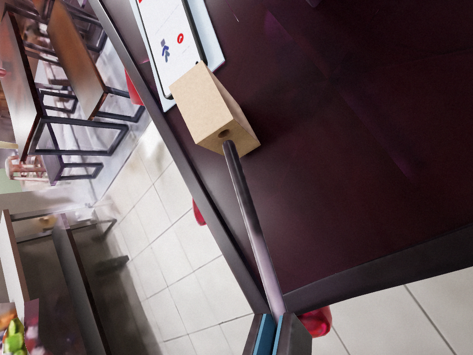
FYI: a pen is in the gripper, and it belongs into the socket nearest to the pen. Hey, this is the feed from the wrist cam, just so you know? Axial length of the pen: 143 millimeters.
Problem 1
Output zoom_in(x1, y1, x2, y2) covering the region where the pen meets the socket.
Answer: zoom_in(190, 100, 290, 200)
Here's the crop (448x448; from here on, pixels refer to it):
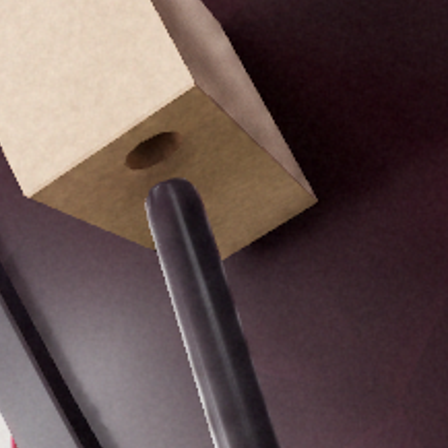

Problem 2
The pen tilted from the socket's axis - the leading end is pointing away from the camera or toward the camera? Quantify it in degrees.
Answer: away, 4°

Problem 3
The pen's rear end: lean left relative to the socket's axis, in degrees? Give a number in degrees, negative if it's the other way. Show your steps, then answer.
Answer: Leading end at (168, 189)
30 mm back along its center line: (223, 368)
If it were straight, that would be at (256, 357)
The difference has a component of 33.5 px left
At about 6.77 px/mm, that's 33.5 / 6.77 = 4.9 mm
Its rear end leans asin(4.9 / 30) = 9° that way, so its leading end points right
Answer: 9
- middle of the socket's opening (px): (154, 150)
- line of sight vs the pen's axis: 65°
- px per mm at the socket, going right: 6.5
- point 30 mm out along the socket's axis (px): (241, 320)
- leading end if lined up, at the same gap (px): (169, 180)
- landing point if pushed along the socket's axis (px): (154, 160)
